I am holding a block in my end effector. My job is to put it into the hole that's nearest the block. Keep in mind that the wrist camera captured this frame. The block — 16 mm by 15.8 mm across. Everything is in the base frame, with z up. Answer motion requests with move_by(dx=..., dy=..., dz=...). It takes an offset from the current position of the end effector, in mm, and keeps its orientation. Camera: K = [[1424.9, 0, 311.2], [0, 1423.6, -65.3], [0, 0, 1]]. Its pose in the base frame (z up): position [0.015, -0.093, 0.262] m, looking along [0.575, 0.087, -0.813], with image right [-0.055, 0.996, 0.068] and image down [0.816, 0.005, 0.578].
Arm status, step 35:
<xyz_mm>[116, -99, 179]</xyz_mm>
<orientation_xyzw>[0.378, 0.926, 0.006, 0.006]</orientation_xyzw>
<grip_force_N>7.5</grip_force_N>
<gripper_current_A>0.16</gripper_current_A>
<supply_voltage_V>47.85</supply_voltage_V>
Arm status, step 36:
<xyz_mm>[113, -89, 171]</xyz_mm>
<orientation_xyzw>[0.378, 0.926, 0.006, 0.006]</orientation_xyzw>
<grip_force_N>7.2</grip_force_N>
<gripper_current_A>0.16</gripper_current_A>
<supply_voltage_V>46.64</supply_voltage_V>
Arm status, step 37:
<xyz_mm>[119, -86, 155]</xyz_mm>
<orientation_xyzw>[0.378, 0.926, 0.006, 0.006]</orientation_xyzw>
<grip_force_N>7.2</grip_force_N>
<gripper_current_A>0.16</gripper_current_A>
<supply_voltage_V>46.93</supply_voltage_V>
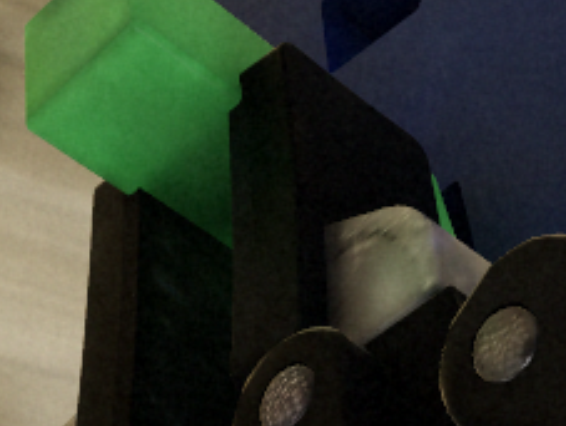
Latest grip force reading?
7.2 N
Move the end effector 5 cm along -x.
move_by(dx=-50, dy=0, dz=0)
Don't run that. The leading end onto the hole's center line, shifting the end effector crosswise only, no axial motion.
move_by(dx=0, dy=0, dz=0)
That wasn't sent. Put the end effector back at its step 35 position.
move_by(dx=-3, dy=-13, dz=24)
